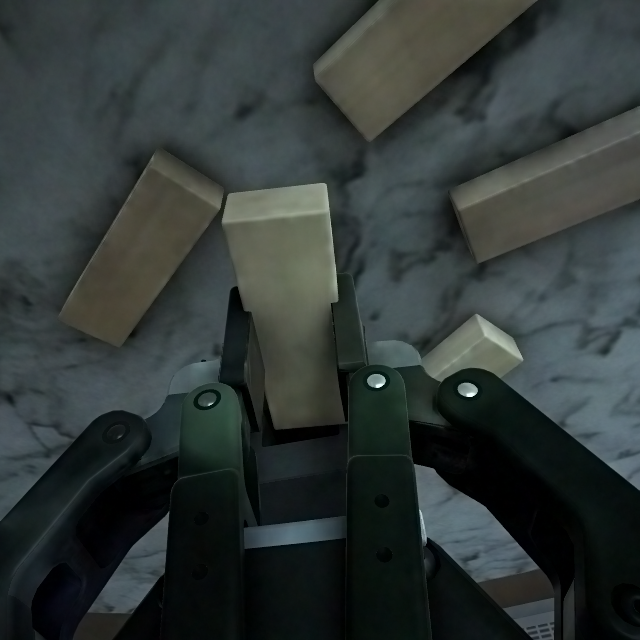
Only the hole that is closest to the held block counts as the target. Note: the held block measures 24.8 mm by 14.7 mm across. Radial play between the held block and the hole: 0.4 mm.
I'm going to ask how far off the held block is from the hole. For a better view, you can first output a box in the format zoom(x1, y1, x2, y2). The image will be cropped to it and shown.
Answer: zoom(210, 170, 540, 500)
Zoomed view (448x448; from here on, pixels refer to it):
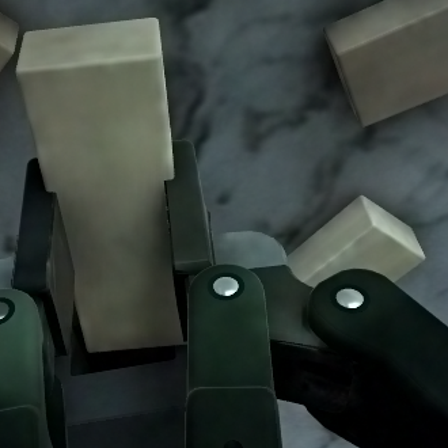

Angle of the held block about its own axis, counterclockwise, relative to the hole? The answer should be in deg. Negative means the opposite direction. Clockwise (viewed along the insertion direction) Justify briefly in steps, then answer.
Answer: Across its leading end, its midline runs from (88, 330) to (190, 321)
Matched to the hole, that would run from (88, 331) to (190, 320)
So it's rolled about 1° clockwise
So: -1

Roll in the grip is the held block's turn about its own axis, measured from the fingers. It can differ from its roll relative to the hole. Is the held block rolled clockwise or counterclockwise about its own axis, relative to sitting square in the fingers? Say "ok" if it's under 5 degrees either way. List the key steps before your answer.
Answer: Across its leading end, its midline runs from (88, 330) to (190, 321)
Square in the fingers, that would run from (88, 331) to (190, 320)
So it's rolled about 1° clockwise
So: ok

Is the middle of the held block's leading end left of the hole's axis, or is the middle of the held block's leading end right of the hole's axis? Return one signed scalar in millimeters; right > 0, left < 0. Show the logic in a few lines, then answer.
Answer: Leading end at (139, 325), hole at (122, 341)
Gap along the axis ≈ 4.1 mm
Pushed straight in, it lands at (143, 336)
Its miss has a component of 21.5 px right
Scale that way ≈ 4.11 px/mm
Offset = 21.5 / 4.11 = 5.2 mm
So: 5.2

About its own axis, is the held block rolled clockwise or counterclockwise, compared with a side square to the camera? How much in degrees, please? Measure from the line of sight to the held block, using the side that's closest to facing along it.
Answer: Clockwise, 7 degrees
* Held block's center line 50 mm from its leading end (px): (109, 159)
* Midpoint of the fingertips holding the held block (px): (116, 183)
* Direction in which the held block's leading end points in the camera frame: [0.11, 0.76, 0.64]
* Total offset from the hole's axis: 5.3 mm
